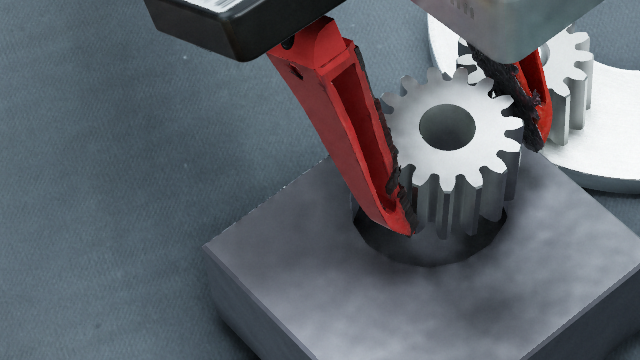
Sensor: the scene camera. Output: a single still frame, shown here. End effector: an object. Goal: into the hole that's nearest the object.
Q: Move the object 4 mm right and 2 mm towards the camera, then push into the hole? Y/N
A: No. That move goes the wrong way. Tilt the object's top 4° left and 3° away from the camera, pivoting on its bottom. Move the object 4 mm left and 2 mm towards the camera. Then push it straight in.
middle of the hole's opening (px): [429, 199]
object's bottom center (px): [443, 176]
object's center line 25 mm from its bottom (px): [447, 127]
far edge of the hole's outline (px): [426, 135]
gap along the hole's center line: 8 mm
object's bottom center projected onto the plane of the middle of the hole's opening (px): [444, 193]
